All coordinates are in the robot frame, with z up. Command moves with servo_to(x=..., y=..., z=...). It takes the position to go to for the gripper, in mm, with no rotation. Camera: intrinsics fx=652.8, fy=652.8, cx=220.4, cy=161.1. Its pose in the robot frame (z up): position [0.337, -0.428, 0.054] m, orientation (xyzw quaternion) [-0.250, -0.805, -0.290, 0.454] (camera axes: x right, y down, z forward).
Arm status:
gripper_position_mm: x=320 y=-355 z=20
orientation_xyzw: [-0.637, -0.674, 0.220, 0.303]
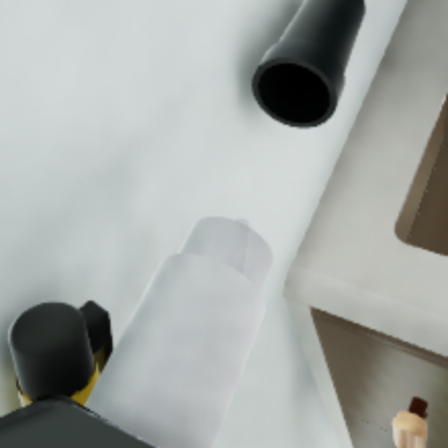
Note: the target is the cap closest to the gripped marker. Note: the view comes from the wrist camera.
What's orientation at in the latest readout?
[-0.637, -0.674, 0.220, 0.303]
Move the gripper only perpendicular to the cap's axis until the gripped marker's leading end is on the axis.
servo_to(x=320, y=-352, z=17)
